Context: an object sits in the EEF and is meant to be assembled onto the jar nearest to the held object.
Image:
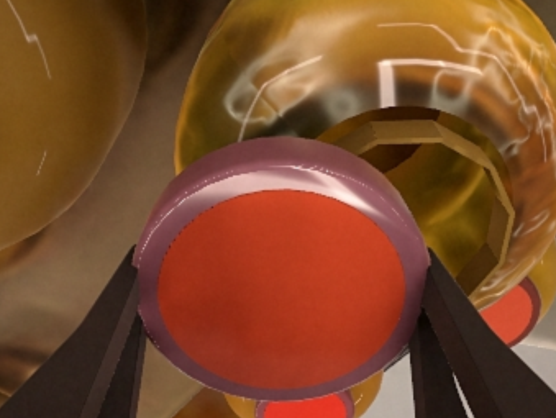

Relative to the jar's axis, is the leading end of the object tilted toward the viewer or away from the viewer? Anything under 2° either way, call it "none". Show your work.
Leading end at (280, 265)
10 mm back along its center line: (281, 288)
If it were straight, that would be at (281, 288)
The difference has a component of 0.5 px toward the viewer
At about 3.26 px/mm, that's 0.5 / 3.26 = 0.2 mm
Its back end leans asin(0.2 / 10) = 1° that way, so its leading end points away from the viewer
Answer: none
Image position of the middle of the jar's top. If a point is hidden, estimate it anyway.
(398, 242)
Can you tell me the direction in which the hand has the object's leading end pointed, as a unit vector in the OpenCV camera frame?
[-0.02, -0.53, 0.85]
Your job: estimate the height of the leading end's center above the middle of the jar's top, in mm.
7.7 mm
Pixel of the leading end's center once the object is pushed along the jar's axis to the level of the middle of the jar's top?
(279, 250)
